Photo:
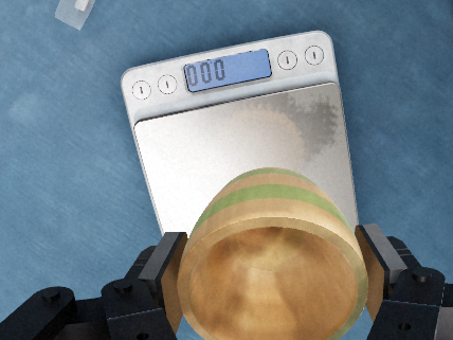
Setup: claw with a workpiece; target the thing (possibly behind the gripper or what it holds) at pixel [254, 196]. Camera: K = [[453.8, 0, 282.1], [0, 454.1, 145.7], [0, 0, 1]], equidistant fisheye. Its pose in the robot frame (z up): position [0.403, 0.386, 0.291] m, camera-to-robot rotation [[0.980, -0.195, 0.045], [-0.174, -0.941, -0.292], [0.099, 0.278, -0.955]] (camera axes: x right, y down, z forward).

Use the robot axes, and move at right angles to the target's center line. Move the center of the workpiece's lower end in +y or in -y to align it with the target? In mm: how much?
-y, 7.4 mm
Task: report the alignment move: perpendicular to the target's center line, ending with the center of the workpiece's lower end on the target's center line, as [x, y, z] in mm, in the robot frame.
[-6.1, -7.4, 0.0]
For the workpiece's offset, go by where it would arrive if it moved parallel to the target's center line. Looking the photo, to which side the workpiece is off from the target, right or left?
Right
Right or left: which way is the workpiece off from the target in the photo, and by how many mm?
Right, 5.6 mm
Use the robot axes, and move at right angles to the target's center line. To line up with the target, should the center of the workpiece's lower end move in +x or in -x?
-x
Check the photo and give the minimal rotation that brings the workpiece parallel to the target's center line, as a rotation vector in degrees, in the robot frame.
[-5, 4, 0]
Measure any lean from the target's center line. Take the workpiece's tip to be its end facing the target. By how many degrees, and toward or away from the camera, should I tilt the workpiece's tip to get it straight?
5.1 degrees, away from the camera.
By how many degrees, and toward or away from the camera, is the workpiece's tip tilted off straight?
5.1 degrees, toward the camera.
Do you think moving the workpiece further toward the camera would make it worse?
Yes
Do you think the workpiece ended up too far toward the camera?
Yes
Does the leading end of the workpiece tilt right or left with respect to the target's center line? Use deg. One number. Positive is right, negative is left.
+4.0
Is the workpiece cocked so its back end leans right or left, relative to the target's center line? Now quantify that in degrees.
Left, 4.0°
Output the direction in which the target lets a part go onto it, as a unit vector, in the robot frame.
[0.00, 0.00, -1.00]
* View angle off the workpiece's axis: 31.3°
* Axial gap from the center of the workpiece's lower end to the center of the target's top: 45.8 mm
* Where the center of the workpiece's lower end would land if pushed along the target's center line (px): (263, 180)
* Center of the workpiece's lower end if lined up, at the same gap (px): (259, 241)
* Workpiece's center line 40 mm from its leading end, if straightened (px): (280, 277)
